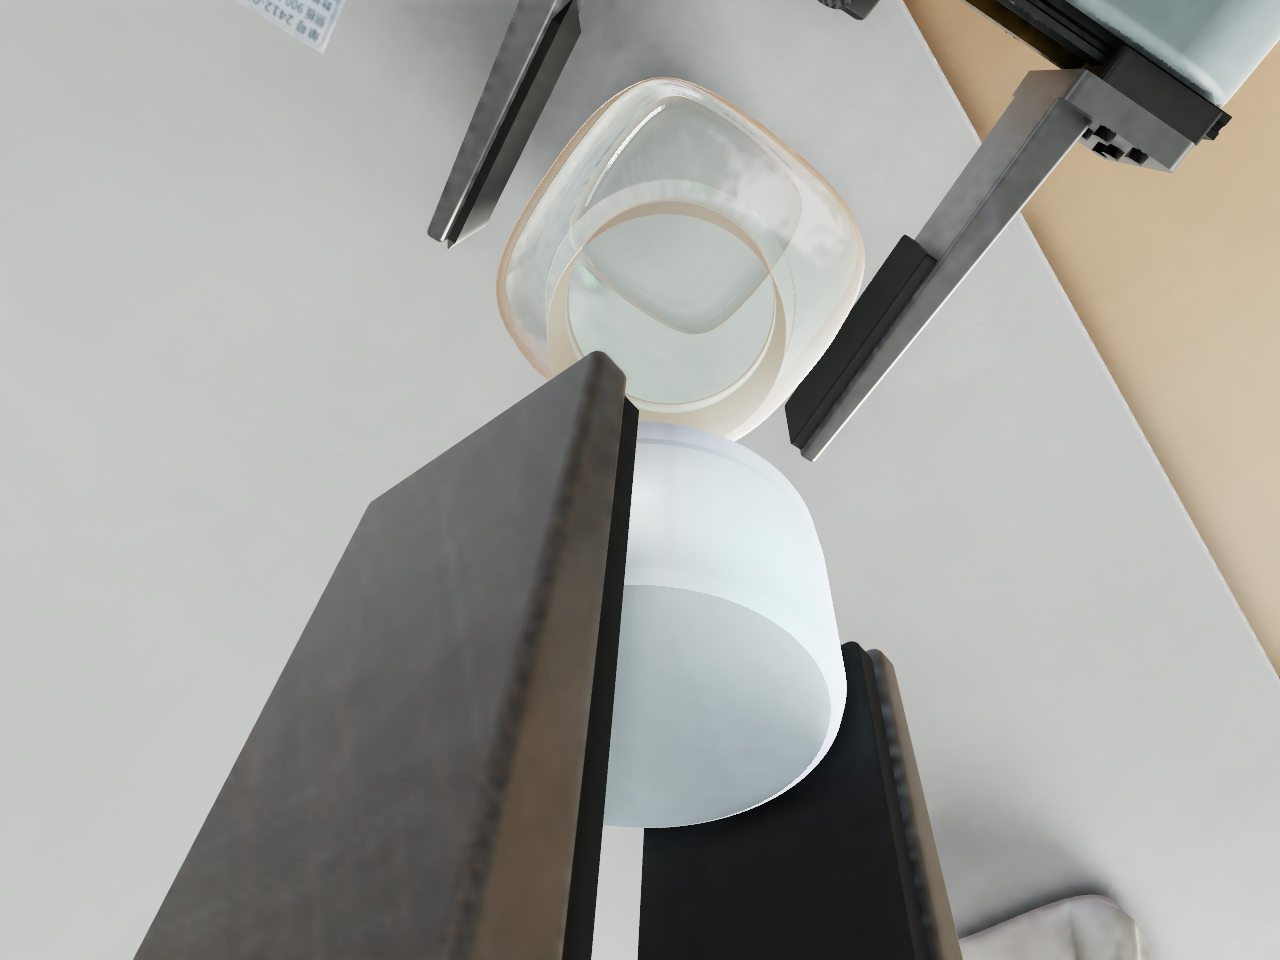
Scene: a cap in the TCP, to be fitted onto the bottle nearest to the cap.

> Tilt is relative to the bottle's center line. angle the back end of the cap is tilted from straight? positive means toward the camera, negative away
-16°

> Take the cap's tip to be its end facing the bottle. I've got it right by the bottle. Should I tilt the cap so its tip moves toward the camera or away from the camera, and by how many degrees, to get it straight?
Tip away from the camera, 16°

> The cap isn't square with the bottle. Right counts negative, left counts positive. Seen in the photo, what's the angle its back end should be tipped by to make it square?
4°

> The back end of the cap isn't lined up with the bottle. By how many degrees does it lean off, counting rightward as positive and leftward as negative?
+4°

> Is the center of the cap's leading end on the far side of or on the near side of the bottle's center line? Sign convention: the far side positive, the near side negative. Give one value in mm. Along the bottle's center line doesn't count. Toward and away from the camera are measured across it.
+17.0

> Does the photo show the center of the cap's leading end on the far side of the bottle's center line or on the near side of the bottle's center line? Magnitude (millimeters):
far side, 17.0 mm
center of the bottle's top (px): [665, 338]
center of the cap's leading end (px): [643, 565]
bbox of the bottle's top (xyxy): [546, 213, 786, 450]
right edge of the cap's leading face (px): [815, 580]
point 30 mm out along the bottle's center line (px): [656, 399]

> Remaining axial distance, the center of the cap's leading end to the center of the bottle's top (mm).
Can't tell exactly when looking along the axis: roughly 26 to 39 mm. A side view would help.
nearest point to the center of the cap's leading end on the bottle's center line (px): [654, 414]
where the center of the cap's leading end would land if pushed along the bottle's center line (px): [657, 454]
